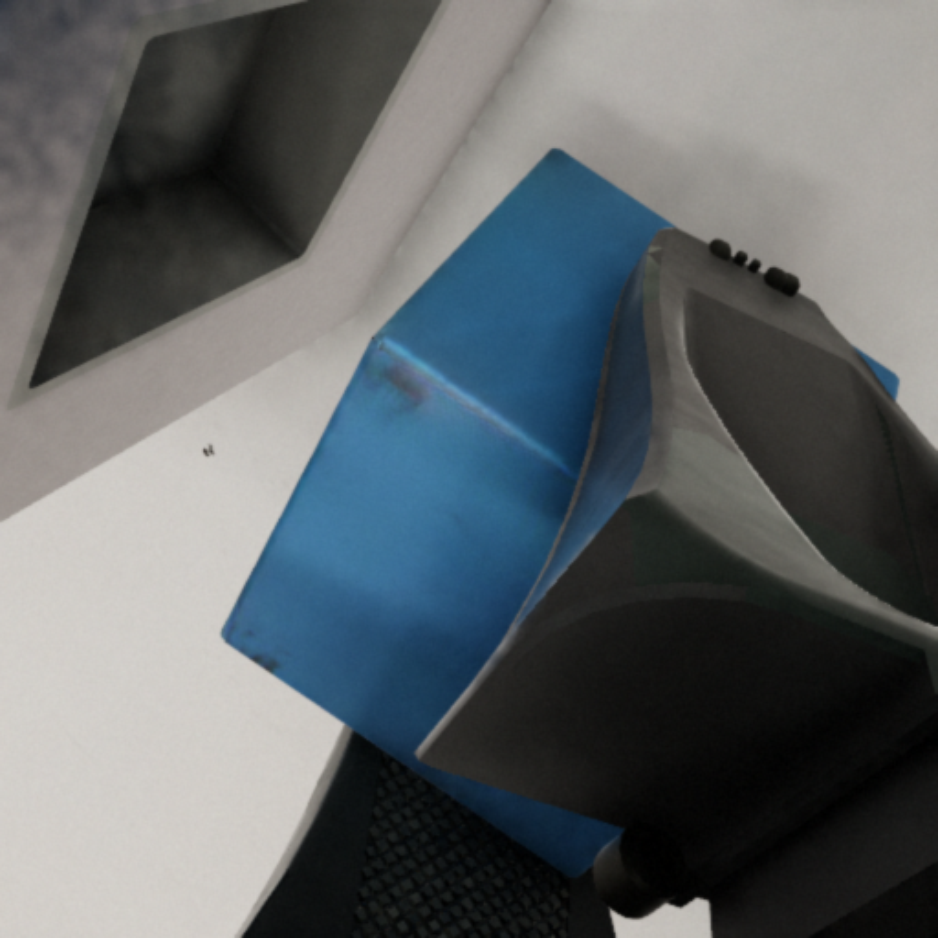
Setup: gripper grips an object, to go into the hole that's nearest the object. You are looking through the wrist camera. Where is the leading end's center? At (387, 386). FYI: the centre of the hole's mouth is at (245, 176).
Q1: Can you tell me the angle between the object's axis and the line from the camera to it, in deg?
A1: 84 deg
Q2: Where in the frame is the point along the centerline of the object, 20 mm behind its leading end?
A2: (530, 482)
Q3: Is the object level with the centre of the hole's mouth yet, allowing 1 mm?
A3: no
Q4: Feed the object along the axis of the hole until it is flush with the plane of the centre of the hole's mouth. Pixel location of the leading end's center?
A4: (212, 212)
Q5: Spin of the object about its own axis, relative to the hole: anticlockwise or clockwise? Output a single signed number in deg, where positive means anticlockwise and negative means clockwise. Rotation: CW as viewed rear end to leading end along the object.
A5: -2
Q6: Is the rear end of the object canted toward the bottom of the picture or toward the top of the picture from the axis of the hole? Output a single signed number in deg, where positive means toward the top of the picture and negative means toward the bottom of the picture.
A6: 11
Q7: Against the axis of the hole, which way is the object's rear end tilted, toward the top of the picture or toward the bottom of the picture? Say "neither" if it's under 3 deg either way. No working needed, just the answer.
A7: up
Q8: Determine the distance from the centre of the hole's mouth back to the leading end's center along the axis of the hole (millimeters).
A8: 29.7 mm
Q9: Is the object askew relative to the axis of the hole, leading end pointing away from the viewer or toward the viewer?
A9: toward
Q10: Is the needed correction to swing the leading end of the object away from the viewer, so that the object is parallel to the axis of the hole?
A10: yes
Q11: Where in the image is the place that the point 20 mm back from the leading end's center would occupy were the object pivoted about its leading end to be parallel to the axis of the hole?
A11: (509, 507)
